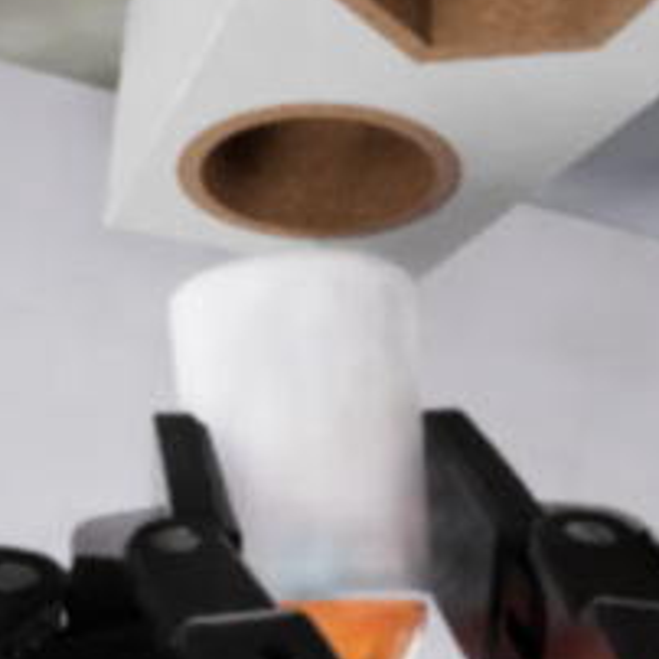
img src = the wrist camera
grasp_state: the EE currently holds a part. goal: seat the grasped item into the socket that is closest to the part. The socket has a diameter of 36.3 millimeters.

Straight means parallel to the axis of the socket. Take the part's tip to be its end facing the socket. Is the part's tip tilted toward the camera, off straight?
Yes.

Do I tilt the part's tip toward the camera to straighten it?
No.

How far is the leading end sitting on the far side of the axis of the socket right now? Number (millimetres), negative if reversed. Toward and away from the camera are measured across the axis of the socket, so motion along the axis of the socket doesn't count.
-7.3

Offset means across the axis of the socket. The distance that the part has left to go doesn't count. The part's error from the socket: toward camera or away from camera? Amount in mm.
Toward camera, 7.3 mm.

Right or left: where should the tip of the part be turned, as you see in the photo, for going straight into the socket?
right

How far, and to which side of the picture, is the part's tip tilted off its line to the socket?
7° to the left

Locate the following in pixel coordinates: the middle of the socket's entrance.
(315, 178)

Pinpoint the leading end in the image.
(289, 287)

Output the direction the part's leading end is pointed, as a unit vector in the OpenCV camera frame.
[-0.03, -0.97, 0.25]

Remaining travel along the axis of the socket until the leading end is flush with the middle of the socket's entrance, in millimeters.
22.0 mm

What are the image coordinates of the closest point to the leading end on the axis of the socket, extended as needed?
(309, 308)

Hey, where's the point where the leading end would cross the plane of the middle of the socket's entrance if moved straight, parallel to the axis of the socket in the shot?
(296, 154)

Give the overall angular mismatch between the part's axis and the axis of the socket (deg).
9
